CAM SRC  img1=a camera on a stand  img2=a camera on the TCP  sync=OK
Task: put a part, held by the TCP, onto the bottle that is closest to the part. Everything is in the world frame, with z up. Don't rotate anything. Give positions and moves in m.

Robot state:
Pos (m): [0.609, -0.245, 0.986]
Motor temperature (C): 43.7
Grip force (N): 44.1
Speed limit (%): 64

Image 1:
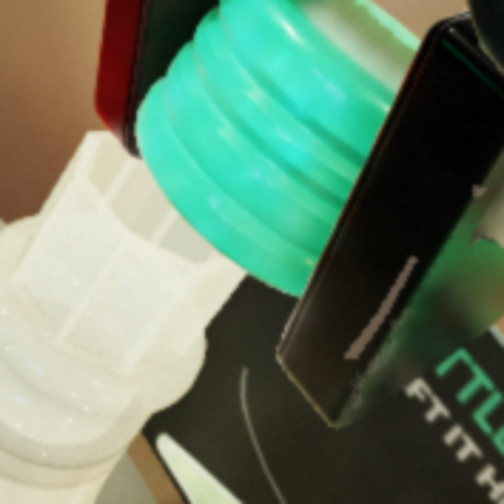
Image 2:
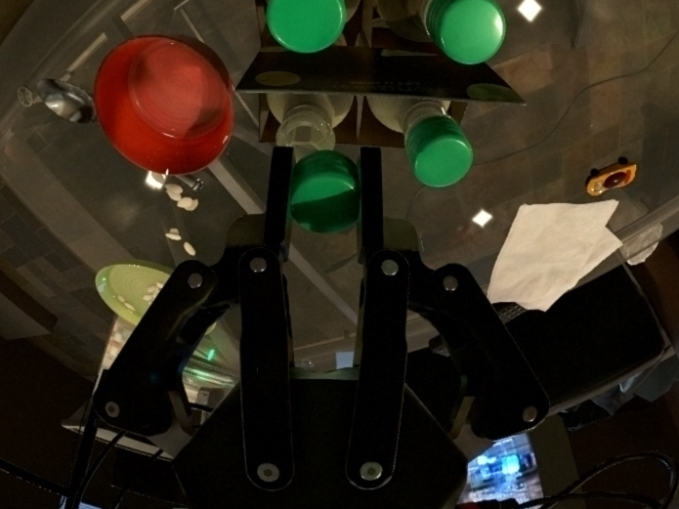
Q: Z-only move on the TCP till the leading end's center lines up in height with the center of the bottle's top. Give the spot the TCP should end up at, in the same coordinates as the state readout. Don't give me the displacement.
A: [0.609, -0.245, 0.977]
